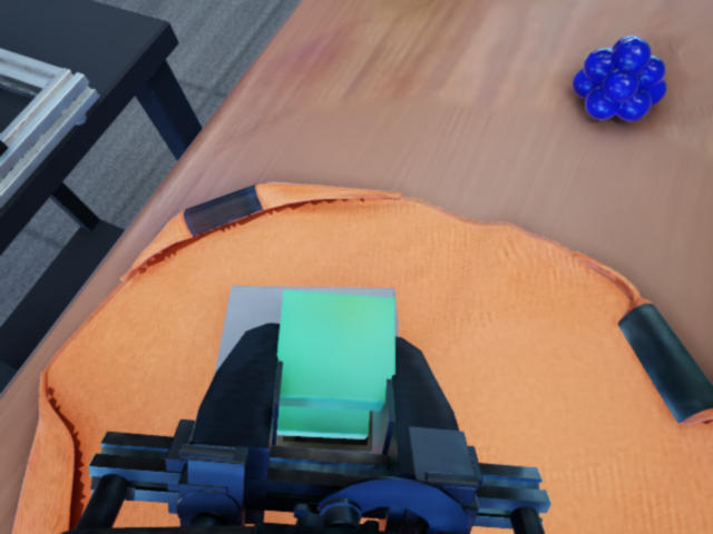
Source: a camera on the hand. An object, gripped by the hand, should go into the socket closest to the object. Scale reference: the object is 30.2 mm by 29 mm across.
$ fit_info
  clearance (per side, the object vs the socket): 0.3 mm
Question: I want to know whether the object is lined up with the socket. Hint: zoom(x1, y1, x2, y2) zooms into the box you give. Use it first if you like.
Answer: zoom(190, 270, 400, 480)
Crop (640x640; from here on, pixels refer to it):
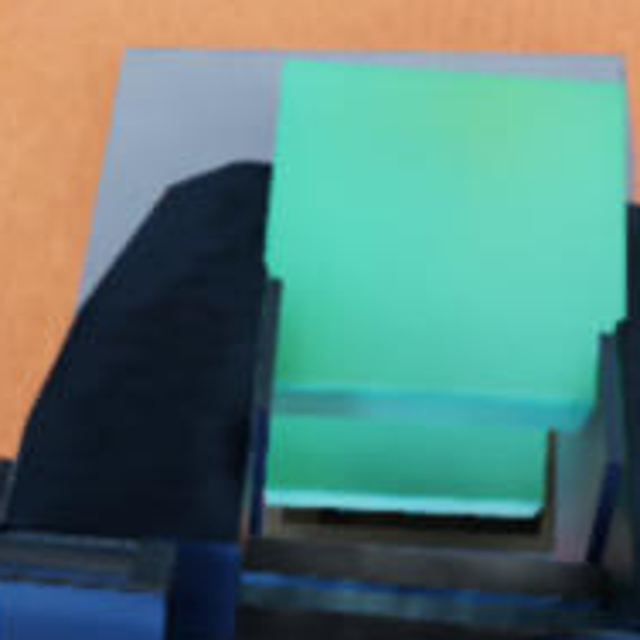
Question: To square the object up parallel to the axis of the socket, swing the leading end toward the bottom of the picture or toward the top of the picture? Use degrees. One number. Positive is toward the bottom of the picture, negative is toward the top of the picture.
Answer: 1.2
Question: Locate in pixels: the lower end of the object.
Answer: (407, 383)
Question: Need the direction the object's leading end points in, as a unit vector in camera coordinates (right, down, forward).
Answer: [-0.11, 0.43, 0.89]
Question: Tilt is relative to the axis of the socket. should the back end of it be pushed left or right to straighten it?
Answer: left
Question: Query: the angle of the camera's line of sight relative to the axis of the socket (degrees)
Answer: 16.0 degrees
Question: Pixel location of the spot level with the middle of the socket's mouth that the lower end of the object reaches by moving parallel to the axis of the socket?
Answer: (419, 400)
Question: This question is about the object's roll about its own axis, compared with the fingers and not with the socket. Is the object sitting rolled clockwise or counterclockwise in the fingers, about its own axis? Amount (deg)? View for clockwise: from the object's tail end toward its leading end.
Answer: Counterclockwise, 2.1 degrees
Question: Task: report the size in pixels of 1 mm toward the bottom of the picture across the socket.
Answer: 8.3
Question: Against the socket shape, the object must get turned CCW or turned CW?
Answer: CW
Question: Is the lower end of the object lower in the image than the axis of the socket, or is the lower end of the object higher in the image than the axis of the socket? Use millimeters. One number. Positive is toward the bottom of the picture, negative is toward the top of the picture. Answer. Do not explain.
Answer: -0.2
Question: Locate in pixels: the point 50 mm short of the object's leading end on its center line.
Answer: (440, 259)
